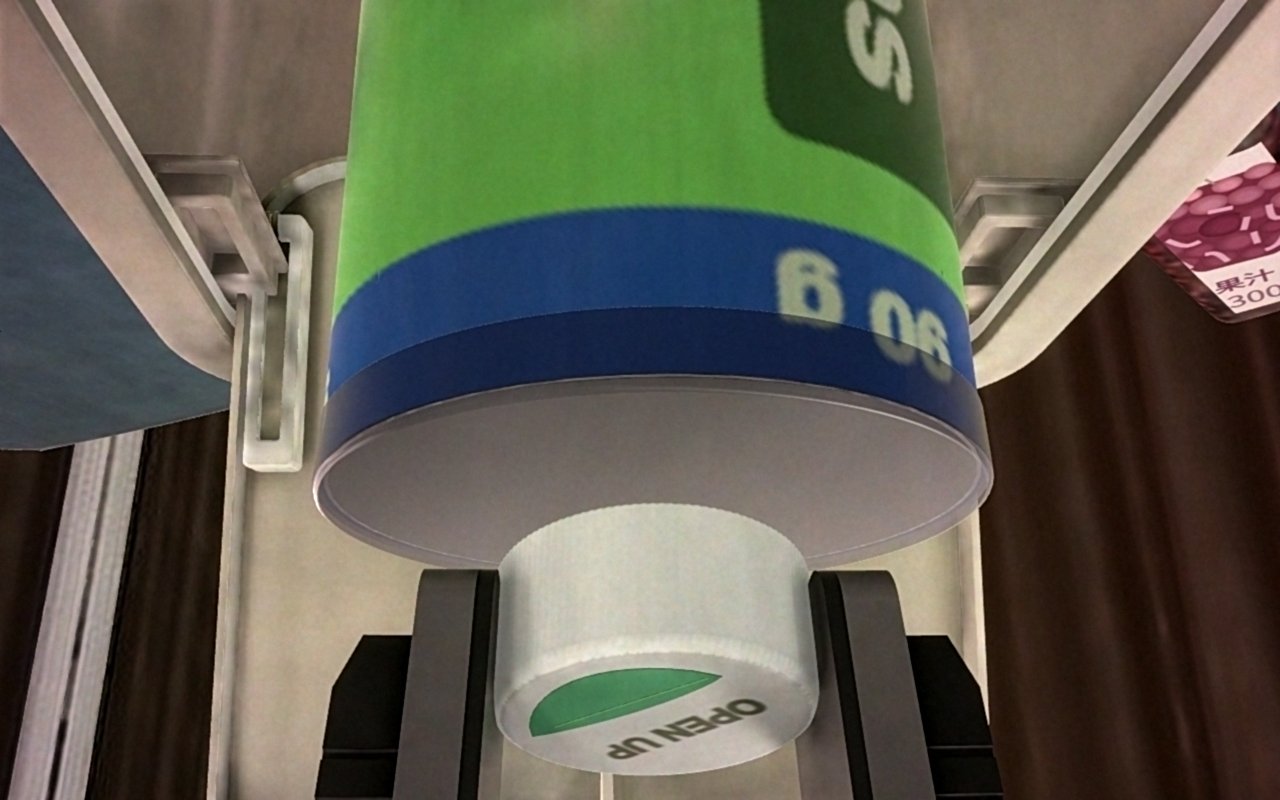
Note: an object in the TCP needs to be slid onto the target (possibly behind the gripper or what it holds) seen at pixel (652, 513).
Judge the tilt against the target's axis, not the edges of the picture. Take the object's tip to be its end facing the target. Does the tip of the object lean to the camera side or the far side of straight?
It leans to the far side, by 16°.
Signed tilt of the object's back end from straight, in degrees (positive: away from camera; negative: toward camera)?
-16°
